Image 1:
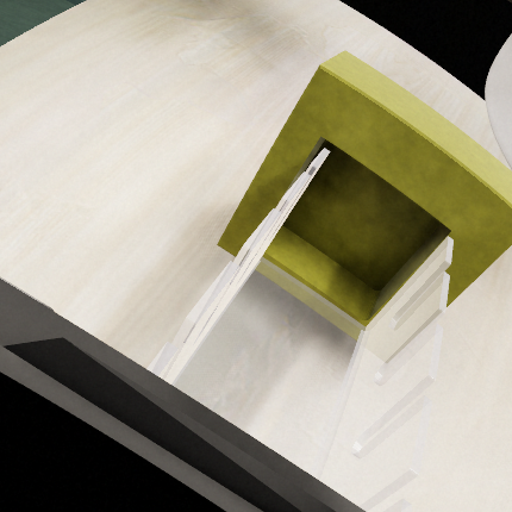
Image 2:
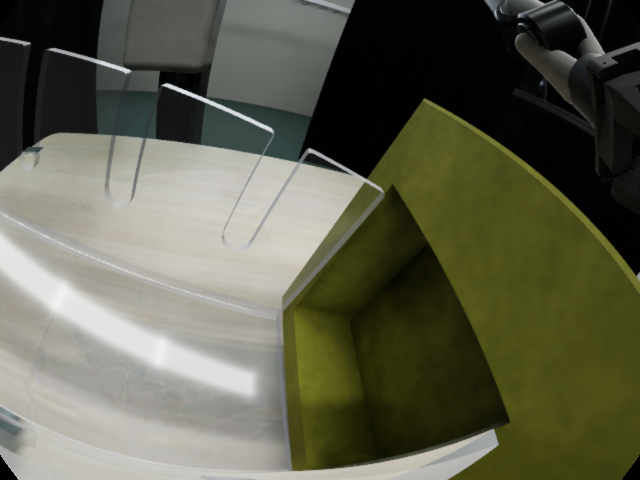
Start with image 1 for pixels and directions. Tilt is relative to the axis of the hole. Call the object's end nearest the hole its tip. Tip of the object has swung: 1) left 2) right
1
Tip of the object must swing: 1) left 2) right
2
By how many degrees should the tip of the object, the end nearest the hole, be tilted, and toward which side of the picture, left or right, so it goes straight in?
2° to the right
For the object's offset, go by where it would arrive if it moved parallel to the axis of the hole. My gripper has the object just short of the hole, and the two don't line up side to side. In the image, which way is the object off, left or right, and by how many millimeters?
Right, 3 mm
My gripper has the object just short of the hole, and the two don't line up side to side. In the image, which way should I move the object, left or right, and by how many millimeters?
Left, 3 mm
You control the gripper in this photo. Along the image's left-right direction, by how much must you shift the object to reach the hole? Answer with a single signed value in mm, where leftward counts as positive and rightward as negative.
+3 mm
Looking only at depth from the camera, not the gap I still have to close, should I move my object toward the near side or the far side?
Toward the near side.
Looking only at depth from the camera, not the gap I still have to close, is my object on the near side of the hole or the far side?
It's on the far side.
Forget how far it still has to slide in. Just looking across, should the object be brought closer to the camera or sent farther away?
closer
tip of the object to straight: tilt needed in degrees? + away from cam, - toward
-4°
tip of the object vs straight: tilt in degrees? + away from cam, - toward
+4°
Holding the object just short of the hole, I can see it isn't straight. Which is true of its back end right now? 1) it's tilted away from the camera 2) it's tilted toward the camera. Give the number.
2
